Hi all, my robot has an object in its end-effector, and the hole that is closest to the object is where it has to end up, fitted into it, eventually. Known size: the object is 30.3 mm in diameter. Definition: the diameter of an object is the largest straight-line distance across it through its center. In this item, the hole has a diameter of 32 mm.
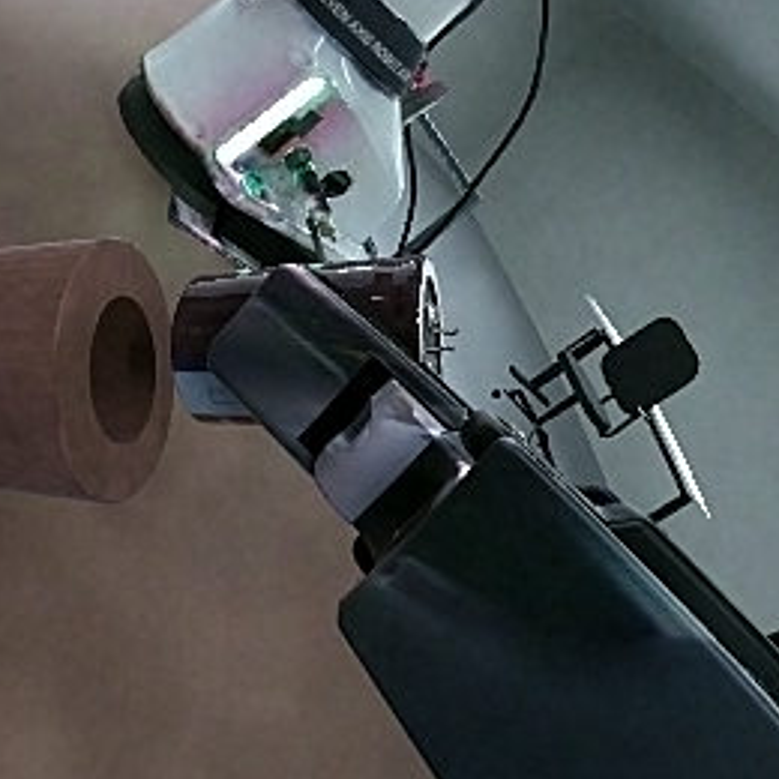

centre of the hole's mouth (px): (126, 370)
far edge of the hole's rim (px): (156, 369)
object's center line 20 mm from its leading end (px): (300, 346)
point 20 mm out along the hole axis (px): (215, 370)
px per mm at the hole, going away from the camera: 2.1

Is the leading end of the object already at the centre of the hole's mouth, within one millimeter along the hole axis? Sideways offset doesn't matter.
no
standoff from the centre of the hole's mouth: 18 mm
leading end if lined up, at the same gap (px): (207, 370)
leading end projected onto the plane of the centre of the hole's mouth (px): (124, 350)

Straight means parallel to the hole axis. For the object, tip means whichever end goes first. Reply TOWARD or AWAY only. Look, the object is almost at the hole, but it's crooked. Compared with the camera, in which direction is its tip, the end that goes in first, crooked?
AWAY

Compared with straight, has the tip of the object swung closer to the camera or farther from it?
farther
